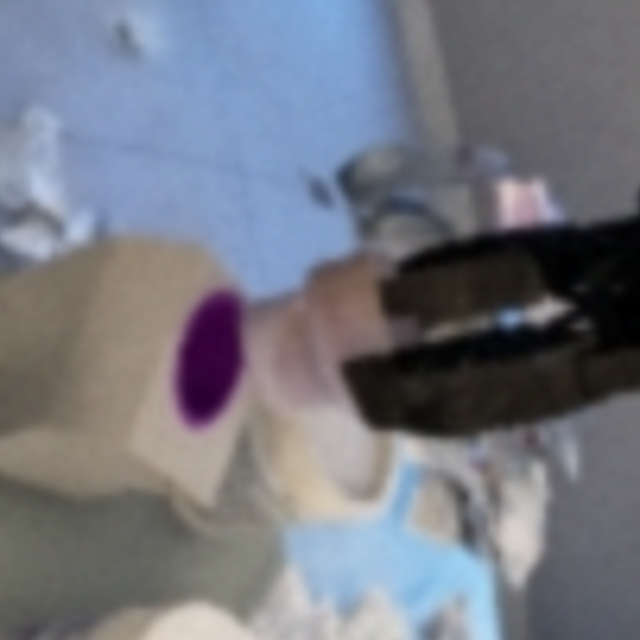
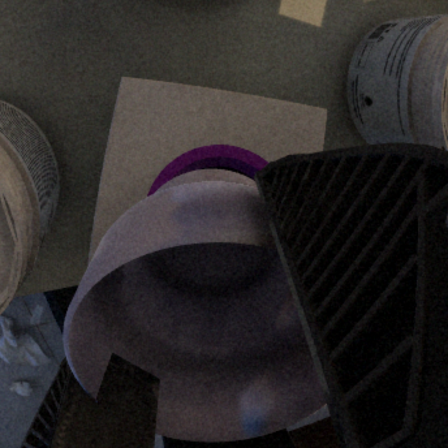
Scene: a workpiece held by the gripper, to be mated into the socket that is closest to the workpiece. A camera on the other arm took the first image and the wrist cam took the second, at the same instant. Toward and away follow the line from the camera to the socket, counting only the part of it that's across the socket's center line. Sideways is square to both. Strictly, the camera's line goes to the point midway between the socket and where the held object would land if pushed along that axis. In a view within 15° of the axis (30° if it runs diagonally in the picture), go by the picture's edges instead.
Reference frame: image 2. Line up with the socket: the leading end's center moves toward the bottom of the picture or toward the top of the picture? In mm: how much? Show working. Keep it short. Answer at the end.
Leading end at (211, 234), socket at (219, 220)
Gap along the axis ≈ 18.8 mm
Pushed straight in, it lands at (211, 232)
Its miss has a component of 12.1 px toward the bottom of the picture
Scale that way ≈ 2.71 px/mm
Offset = 12.1 / 2.71 = 4.5 mm
=> 4.5 mm up
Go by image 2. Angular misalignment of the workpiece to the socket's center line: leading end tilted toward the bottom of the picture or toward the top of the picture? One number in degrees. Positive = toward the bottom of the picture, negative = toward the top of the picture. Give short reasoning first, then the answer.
Leading end at (211, 234)
50 mm back along its center line: (215, 348)
If it were straight, that would be at (211, 242)
The difference has a component of 112.1 px toward the bottom of the picture
At about 4.8 px/mm, that's 112.1 / 4.8 = 23.4 mm
Its rear end leans asin(23.4 / 50) = 28° that way, so its leading end points toward the top of the picture
=> -28
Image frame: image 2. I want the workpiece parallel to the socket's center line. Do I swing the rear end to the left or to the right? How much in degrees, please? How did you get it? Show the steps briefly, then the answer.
Leading end at (211, 234)
50 mm back along its center line: (215, 348)
If it were straight, that would be at (211, 242)
The difference has a component of 3.5 px to the right
At about 4.94 px/mm, that's 3.5 / 4.94 = 0.7 mm
Its rear end leans asin(0.7 / 50) = 1° that way, so its leading end points to the left
=> 1 degree left
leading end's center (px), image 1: (262, 361)
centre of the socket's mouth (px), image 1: (212, 359)
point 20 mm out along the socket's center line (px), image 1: (258, 370)
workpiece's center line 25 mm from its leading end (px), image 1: (324, 346)
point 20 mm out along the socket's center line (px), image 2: (221, 220)
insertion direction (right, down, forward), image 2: [-0.07, 0.05, 1.00]
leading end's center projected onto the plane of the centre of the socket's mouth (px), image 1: (218, 351)
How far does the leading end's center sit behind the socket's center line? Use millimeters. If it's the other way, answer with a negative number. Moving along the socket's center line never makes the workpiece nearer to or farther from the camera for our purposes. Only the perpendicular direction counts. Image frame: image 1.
3.7
